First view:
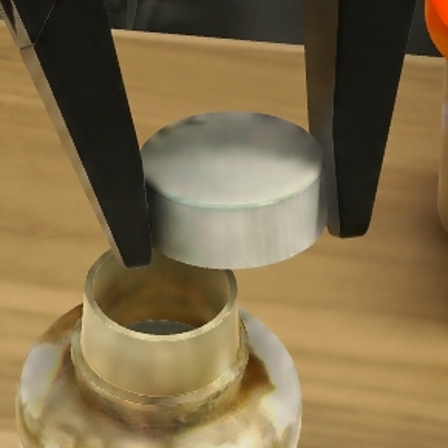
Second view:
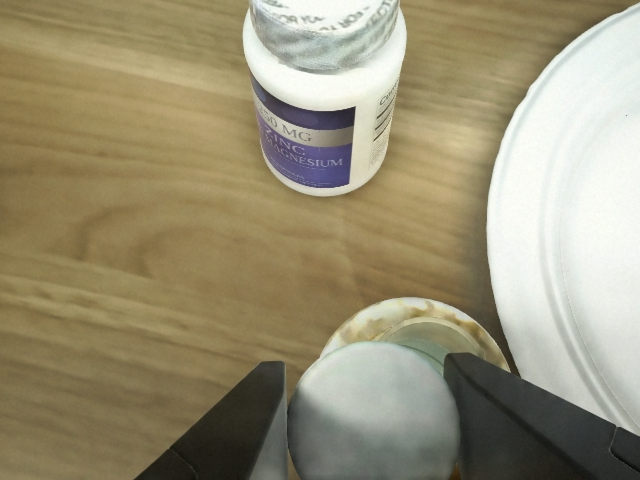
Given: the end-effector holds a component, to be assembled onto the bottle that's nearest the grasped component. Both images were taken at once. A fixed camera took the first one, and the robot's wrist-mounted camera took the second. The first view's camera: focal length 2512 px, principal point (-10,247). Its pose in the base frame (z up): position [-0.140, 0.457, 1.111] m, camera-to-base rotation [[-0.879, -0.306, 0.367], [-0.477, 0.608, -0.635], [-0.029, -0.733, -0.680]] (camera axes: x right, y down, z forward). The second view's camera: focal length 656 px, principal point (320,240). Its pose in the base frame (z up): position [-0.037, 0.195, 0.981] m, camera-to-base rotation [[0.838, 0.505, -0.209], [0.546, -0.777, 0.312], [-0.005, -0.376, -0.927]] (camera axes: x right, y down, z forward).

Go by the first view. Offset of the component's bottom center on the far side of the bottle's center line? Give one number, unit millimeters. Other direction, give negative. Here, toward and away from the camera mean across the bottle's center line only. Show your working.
The first view: bottom at (231,219), bottle at (161,286)
The second view: bottom at (368,425), bottle at (429,375)
Let g be the gap along the axis, d the offset away from the first view's camera, and s the offset to the right in the first view
s ≈ 9.7 mm
In the first view it looks 9.9 mm out along the axis: 0.72 g + 0.69 d - 0.01 s = 9.9
In the second view it looks -12.9 mm out along the axis: 0.24 g - 0.83 d - 0.51 s = -12.9
Solving: g = 3.7 mm, d = 10.6 mm
Answer: 10.6
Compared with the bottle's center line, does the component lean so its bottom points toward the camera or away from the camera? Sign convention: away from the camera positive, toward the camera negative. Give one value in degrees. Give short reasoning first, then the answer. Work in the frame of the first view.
If it were straight, the component would be seen about 48° from end-on
It's seen about 57° from end-on
Its top leans 57 - 48 = 9° away from the camera, so its bottom points toward the camera
Answer: -9
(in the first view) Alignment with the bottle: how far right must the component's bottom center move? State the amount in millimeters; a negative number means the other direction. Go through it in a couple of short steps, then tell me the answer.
Bottom at (231,219), bottle at (161,286)
Gap along the axis ≈ 3.7 mm
Pushed straight on, it lands at (230,238)
Its miss has a component of 67.9 px right
Scale that way ≈ 7.01 px/mm
Offset = 67.9 / 7.01 = 9.7 mm
Answer: -9.7
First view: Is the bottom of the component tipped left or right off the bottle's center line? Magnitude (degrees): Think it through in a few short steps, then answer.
Bottom at (231,219)
10 mm back along its center line: (230,159)
If it were straight, that would be at (234,166)
The difference has a component of 3.6 px left
At about 7.12 px/mm, that's 3.6 / 7.12 = 0.5 mm
Its top leans asin(0.5 / 10) = 3° that way, so its bottom points right
Answer: right, 3°
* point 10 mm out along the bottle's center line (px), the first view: (162,234)
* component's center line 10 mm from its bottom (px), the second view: (373,429)
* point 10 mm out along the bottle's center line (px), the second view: (438,364)
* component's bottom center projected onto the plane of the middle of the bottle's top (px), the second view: (366,427)
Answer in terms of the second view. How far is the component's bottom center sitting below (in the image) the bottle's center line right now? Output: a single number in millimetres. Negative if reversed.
8.9
